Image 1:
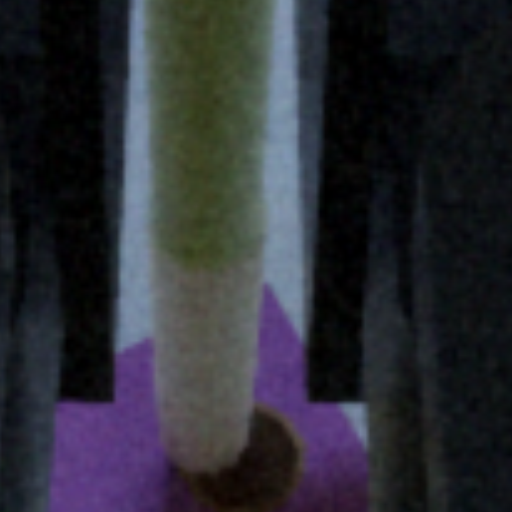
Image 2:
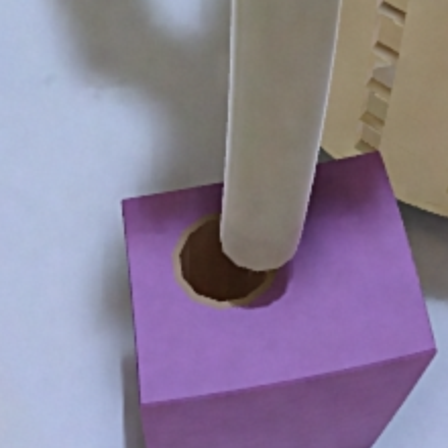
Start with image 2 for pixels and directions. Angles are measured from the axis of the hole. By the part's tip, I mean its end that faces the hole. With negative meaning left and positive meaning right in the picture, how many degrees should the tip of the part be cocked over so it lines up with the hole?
2.5°

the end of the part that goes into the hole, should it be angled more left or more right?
right

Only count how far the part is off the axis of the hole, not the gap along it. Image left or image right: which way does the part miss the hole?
Image right

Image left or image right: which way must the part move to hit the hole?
Image left

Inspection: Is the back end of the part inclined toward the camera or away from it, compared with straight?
The back end is inclined 9.2° away from the camera.

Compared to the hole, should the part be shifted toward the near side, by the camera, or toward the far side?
Toward the far side, 1.1 mm.
